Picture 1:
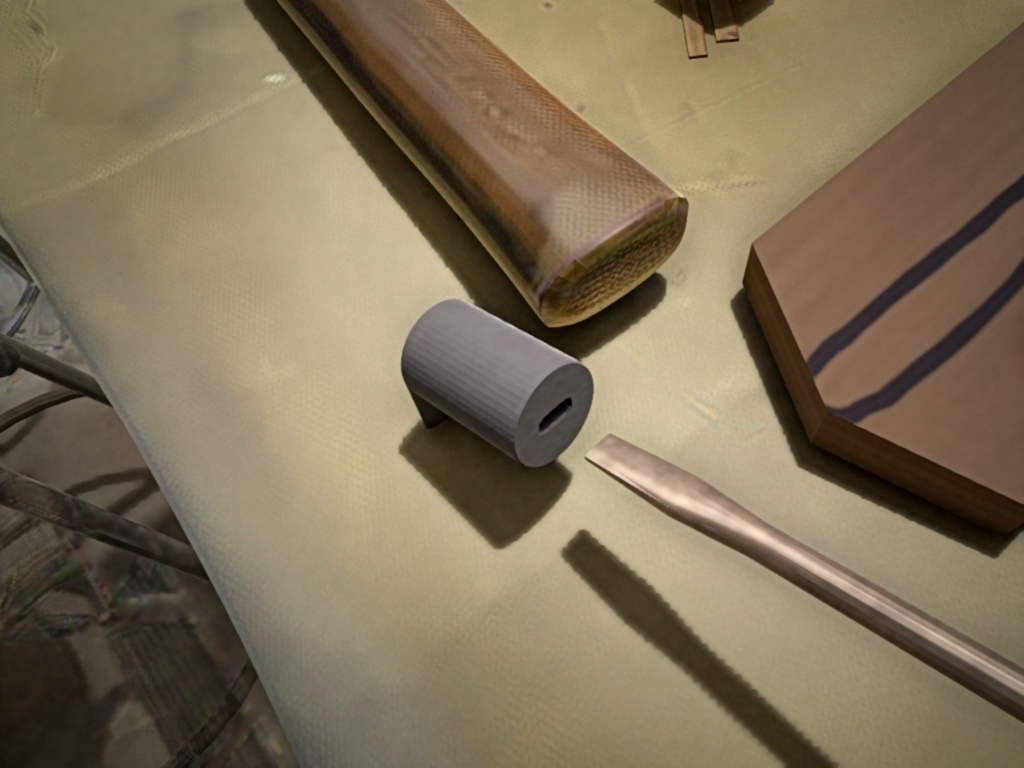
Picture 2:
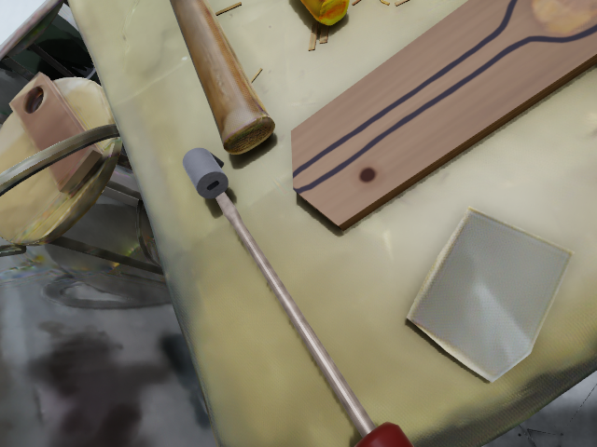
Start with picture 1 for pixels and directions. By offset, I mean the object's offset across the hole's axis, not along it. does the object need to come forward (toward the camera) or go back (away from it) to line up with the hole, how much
forward, 1.9 mm

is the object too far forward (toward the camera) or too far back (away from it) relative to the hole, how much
too far back, 1.9 mm

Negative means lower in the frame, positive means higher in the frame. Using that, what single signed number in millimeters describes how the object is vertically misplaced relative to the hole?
-0.8 mm
